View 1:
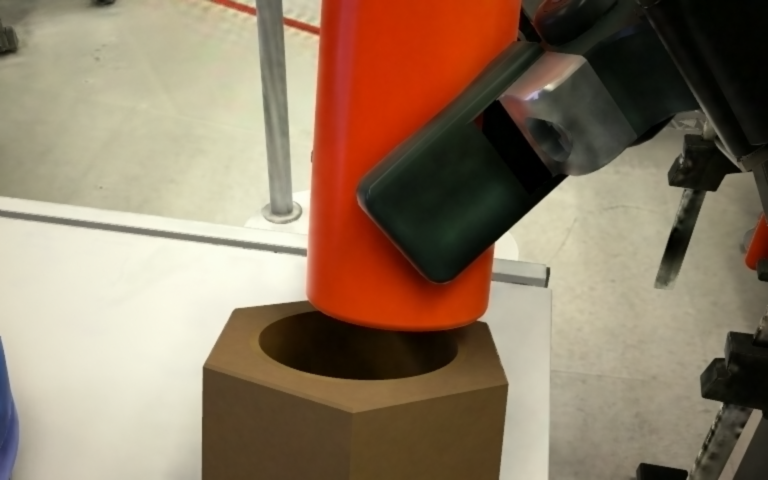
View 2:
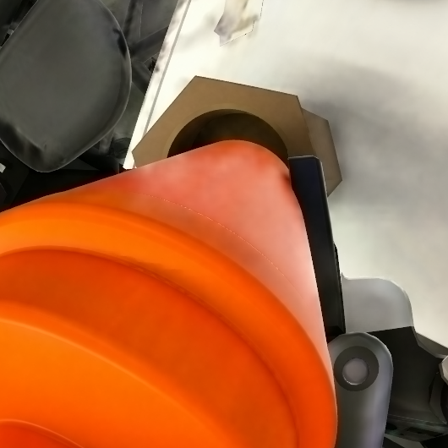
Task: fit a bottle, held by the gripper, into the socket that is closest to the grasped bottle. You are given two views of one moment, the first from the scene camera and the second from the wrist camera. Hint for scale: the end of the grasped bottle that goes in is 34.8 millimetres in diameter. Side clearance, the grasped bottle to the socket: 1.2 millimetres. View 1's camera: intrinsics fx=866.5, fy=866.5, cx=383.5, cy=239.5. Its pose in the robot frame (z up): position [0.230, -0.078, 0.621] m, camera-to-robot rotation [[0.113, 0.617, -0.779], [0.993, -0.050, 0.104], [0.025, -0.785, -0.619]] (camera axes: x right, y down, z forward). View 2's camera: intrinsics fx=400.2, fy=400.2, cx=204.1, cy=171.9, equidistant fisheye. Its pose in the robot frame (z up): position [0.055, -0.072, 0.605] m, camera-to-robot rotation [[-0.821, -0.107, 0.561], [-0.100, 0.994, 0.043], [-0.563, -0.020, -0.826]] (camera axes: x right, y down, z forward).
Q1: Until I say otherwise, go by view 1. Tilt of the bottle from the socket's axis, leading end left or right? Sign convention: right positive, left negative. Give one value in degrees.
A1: -1

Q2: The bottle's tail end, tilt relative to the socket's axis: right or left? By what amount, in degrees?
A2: right, 1 degree
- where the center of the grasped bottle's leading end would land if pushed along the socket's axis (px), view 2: [237, 199]
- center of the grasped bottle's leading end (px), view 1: [396, 302]
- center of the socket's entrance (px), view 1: [358, 340]

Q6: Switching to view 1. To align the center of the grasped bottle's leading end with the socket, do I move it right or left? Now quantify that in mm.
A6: left, 6.6 mm

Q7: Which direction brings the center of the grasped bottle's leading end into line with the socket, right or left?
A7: left

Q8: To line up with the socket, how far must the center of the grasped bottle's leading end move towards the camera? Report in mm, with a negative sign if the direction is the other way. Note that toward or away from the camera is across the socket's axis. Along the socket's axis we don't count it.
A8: 4.6

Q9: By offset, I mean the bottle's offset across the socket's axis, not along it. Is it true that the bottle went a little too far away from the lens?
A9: Yes
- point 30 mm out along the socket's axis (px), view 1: [367, 182]
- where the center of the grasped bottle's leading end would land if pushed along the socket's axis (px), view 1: [393, 334]
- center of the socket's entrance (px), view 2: [227, 173]
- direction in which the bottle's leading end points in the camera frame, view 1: [-0.08, 0.97, 0.24]

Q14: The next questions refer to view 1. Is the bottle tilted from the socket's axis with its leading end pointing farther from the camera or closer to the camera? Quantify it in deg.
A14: 0 degrees
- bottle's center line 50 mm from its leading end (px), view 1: [418, 33]
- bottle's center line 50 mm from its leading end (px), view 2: [197, 267]
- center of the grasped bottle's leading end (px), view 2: [235, 203]
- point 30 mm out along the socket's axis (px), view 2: [209, 188]
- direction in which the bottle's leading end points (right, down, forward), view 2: [0.19, -0.12, 0.97]

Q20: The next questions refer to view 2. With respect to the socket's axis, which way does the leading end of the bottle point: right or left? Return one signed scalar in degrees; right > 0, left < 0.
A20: 0

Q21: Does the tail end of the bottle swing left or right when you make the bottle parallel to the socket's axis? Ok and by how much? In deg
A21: 0 degrees
